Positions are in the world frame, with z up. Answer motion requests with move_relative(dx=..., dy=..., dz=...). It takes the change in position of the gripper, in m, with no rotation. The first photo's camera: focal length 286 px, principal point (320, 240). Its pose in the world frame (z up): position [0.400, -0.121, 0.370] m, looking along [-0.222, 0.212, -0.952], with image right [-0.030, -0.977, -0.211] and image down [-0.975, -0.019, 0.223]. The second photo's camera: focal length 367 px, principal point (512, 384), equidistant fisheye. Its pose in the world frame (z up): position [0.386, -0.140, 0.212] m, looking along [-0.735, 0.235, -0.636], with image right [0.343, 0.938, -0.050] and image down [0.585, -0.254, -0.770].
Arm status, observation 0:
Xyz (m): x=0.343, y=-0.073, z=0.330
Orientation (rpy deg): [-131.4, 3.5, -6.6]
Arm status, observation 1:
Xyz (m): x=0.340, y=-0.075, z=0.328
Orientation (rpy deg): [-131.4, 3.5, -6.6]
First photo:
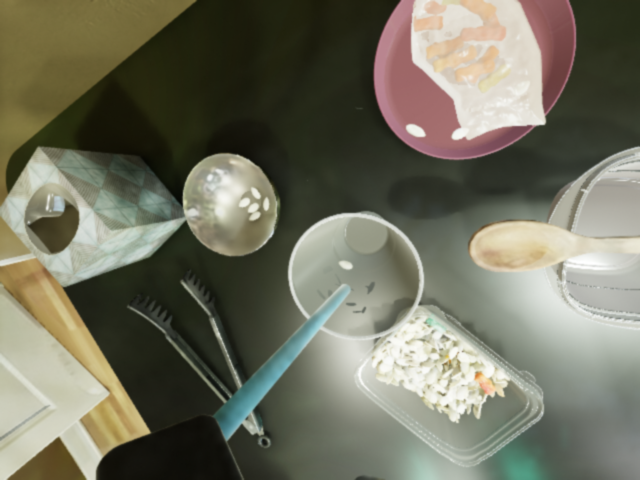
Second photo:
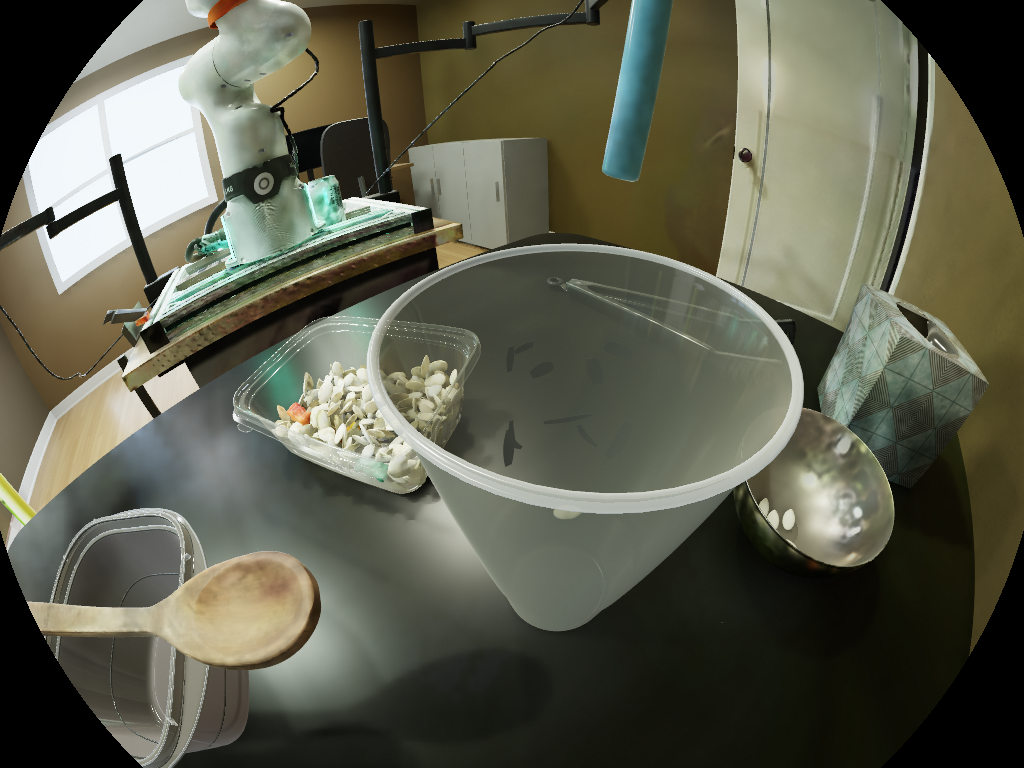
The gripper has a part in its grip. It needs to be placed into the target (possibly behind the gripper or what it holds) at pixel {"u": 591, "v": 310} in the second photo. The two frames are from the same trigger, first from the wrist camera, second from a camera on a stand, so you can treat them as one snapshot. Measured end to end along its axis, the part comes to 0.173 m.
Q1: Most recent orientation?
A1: [-131.4, 3.5, -6.6]
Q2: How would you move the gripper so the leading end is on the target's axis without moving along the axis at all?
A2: move_relative(dx=-0.006, dy=-0.001, dz=0.000)
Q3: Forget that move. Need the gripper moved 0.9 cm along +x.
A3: move_relative(dx=0.009, dy=0.000, dz=0.000)
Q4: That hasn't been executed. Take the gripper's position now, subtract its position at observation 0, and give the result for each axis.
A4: x=-0.003, y=-0.002, z=-0.002
